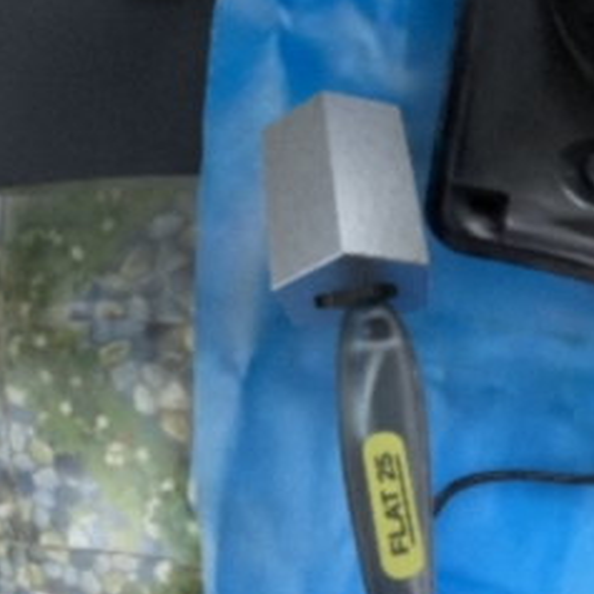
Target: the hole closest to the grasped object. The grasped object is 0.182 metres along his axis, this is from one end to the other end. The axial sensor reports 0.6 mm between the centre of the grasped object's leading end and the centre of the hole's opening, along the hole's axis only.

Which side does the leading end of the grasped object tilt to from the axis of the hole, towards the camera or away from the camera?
Away
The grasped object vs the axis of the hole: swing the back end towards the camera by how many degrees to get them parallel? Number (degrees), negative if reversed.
-5
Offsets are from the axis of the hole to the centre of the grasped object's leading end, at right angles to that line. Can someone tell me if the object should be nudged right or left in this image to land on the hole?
It should be nudged left.
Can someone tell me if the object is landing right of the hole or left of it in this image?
It's landing right of it.
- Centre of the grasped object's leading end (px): [366, 297]
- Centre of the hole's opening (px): [355, 296]
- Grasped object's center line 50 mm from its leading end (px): [388, 482]
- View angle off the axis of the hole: 62°
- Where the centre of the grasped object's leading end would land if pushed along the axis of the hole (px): [366, 295]
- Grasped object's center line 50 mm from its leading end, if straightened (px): [390, 487]
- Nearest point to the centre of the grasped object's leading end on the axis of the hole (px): [355, 298]
